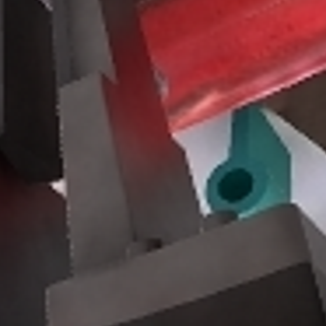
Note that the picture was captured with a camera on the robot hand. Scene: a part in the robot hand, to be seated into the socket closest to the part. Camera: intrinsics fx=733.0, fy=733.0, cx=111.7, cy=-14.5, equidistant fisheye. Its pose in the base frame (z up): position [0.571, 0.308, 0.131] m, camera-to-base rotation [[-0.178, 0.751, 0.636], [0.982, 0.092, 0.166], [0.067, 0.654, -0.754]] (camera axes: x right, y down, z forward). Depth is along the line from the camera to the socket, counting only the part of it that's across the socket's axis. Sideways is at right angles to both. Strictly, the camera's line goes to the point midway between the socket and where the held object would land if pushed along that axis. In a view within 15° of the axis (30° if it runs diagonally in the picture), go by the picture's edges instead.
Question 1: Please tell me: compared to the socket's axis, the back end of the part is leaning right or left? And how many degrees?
Can't tell exactly from this view: somewhere between 25 deg left and 17 deg right. A closer look or another angle would help.

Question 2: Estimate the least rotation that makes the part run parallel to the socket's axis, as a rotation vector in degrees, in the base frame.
[-1, 1, -1]

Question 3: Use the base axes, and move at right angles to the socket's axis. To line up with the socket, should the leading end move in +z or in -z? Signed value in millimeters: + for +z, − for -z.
-2.1

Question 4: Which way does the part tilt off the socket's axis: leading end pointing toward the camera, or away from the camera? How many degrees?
Hard to tell from this view: probably between 35 deg toward and 7 deg away. I'd look again from closer, or from another side.

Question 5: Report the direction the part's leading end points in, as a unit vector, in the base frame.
[0.76, 0.65, 0.02]

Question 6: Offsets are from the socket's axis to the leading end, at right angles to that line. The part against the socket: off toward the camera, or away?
toward the camera

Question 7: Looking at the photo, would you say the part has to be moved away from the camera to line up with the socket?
Yes

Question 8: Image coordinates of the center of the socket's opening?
[235, 185]

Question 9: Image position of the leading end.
[150, 92]

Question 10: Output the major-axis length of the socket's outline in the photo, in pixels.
38 px

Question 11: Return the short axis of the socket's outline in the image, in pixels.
31 px

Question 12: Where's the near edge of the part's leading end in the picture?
[160, 104]

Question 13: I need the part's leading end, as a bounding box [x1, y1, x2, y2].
[132, 75, 169, 110]

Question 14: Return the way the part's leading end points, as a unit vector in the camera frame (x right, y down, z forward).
[0.50, 0.64, 0.58]

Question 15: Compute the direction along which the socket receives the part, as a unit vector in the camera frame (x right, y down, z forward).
[0.49, 0.64, 0.60]

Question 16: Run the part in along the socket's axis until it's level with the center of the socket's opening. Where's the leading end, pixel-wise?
[234, 192]

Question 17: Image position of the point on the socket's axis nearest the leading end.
[152, 84]
